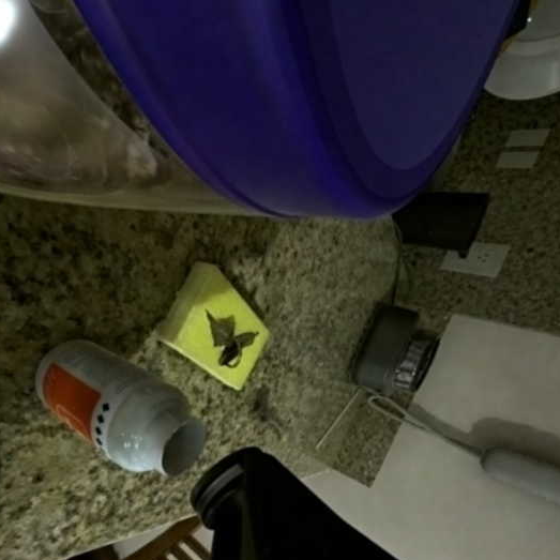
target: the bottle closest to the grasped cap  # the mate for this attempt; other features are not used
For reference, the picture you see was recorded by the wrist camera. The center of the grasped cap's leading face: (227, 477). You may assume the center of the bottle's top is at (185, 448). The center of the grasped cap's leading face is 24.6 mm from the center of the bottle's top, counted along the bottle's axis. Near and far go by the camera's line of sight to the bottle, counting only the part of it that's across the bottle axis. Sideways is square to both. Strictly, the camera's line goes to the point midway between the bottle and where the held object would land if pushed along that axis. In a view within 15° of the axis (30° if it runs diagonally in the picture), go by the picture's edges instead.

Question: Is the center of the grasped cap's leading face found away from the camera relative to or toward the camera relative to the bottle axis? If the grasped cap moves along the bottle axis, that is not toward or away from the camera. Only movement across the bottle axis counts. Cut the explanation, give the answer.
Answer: away

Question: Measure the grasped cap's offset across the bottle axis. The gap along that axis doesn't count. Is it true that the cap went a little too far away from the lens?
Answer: Yes

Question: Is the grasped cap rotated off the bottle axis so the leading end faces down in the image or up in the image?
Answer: up

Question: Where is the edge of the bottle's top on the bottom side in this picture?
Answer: (166, 477)

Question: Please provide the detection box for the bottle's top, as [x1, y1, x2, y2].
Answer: [159, 418, 207, 477]

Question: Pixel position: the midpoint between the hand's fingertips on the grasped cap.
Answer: (244, 480)

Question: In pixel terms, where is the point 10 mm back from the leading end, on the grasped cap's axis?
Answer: (240, 494)

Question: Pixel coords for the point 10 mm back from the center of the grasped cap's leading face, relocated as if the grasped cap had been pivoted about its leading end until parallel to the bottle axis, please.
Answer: (244, 488)

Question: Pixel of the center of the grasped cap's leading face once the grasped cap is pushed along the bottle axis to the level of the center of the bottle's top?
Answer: (189, 452)
